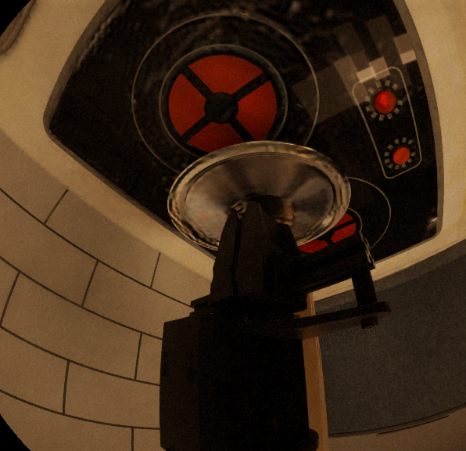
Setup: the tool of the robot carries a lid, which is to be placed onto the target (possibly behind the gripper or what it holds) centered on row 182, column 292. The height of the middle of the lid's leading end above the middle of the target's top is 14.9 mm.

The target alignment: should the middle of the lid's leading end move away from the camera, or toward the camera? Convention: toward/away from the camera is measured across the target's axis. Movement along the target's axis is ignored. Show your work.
Leading end at (260, 211), target at (292, 182)
Gap along the axis ≈ 14.9 mm
Pushed straight on, it lands at (260, 193)
Its miss has a component of 7.6 px away from the camera
Scale that way ≈ 1.3 px/mm
Offset = 7.6 / 1.3 = 5.8 mm
So: toward
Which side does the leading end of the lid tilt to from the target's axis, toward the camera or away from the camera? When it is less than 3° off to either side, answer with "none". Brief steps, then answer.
If it were straight, the lid would be seen about 46° from end-on
It's seen about 55° from end-on
Its back end leans 55 - 46 = 9° away from the camera, so its leading end points toward the camera
So: toward
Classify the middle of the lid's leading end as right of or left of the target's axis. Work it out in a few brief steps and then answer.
Leading end at (260, 211), target at (292, 182)
Gap along the axis ≈ 14.9 mm
Pushed straight on, it lands at (260, 193)
Its miss has a component of 33.7 px left
Scale that way ≈ 1.7 px/mm
Offset = 33.7 / 1.7 = 19.8 mm
So: left
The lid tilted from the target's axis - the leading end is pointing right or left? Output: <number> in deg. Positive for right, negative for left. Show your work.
Leading end at (260, 211)
10 mm back along its center line: (262, 226)
If it were straight, that would be at (261, 225)
The difference has a component of 0.8 px right
At about 1.9 px/mm, that's 0.8 / 1.9 = 0.4 mm
Its back end leans asin(0.4 / 10) = 2° that way, so its leading end points left
So: -2
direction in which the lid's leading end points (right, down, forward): [-0.09, -0.85, 0.52]
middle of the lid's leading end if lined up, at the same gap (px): (296, 200)
